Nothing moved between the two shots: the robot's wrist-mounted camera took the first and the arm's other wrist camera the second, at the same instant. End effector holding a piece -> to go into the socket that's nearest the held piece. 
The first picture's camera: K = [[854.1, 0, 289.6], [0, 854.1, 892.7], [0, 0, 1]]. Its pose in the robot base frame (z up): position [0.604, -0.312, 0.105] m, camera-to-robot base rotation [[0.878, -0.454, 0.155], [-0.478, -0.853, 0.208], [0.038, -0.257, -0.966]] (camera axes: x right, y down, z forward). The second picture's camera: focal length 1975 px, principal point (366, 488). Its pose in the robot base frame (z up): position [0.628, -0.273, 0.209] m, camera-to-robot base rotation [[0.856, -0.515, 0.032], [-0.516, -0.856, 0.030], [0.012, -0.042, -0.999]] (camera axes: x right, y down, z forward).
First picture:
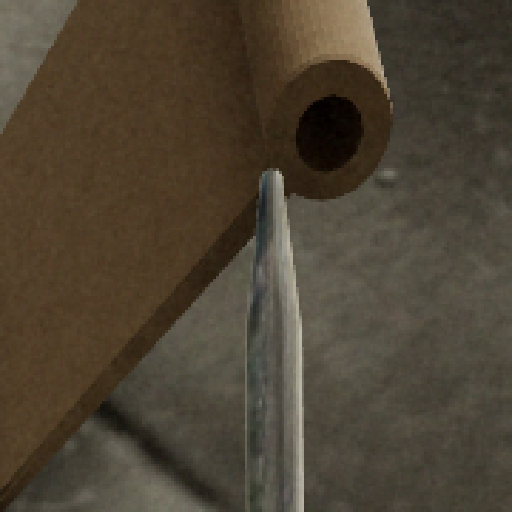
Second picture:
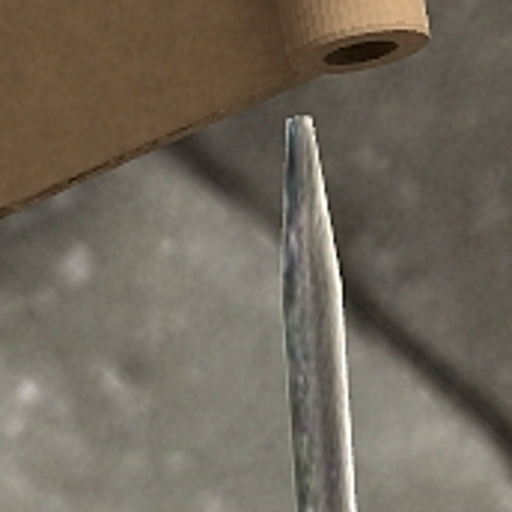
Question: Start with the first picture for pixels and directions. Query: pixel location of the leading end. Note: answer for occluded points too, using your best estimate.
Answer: (271, 178)

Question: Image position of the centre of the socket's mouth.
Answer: (329, 135)

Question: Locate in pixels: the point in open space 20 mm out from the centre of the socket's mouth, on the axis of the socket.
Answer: (365, 304)

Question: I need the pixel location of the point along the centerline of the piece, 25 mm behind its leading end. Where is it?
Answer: (274, 452)

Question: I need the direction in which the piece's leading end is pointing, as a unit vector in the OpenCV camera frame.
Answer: [-0.01, -1.00, -0.01]

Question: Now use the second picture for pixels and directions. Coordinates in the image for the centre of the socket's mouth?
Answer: (360, 52)

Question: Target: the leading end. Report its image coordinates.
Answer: (299, 117)

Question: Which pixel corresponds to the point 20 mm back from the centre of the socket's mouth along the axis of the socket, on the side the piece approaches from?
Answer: (406, 286)

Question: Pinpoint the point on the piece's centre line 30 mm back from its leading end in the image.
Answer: (323, 468)

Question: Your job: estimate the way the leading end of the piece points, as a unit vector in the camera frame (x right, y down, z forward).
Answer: [-0.06, -0.97, -0.22]

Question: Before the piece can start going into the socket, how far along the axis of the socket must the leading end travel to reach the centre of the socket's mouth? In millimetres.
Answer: 4.4 mm

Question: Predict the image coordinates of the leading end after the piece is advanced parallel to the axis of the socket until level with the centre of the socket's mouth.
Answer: (289, 67)

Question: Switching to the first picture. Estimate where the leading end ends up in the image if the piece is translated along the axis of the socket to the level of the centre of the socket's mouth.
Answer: (265, 142)

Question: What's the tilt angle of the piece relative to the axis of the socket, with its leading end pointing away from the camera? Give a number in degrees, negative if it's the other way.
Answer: -13

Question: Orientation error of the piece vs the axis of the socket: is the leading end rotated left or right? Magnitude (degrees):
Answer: right, 11°

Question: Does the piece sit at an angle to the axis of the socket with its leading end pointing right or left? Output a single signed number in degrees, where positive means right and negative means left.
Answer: 11

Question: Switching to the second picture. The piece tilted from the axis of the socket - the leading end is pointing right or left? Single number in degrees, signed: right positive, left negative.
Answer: 7

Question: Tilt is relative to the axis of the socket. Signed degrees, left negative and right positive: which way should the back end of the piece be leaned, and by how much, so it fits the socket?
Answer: +7°
